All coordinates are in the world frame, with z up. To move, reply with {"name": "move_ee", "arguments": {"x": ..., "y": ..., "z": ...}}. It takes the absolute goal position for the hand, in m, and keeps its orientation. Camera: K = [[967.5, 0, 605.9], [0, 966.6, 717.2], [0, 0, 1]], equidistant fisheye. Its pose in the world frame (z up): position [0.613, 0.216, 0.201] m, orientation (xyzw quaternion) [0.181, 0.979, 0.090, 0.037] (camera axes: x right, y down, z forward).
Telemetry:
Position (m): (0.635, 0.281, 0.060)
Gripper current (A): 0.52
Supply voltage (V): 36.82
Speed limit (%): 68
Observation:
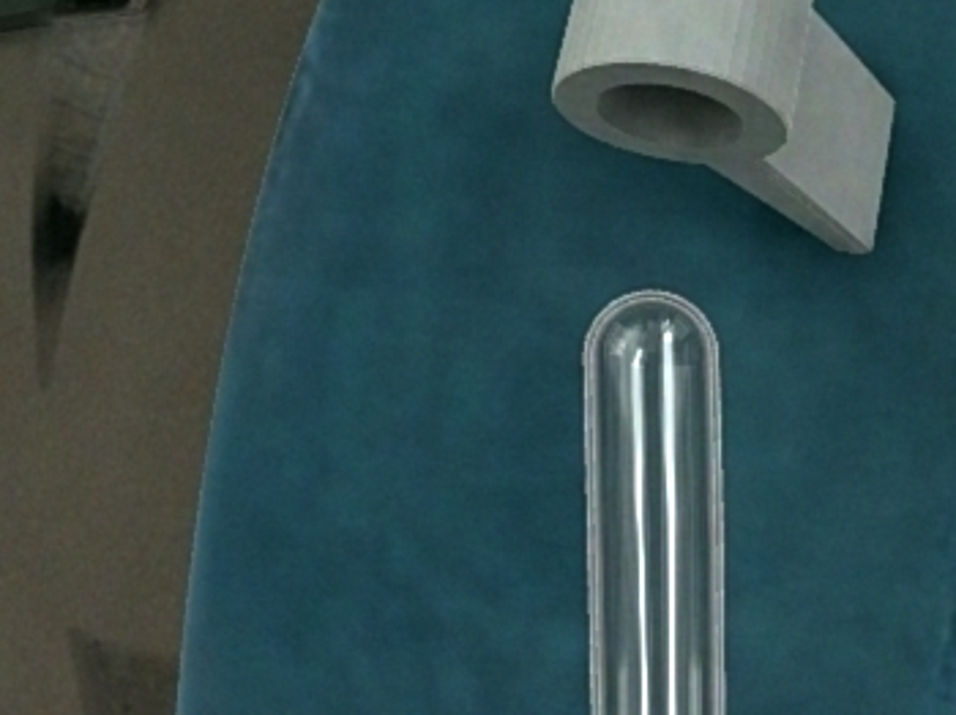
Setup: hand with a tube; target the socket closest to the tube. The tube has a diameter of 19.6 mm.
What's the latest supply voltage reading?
36.82 V

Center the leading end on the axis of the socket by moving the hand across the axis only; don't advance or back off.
{"name": "move_ee", "arguments": {"x": 0.637, "y": 0.280, "z": 0.052}}
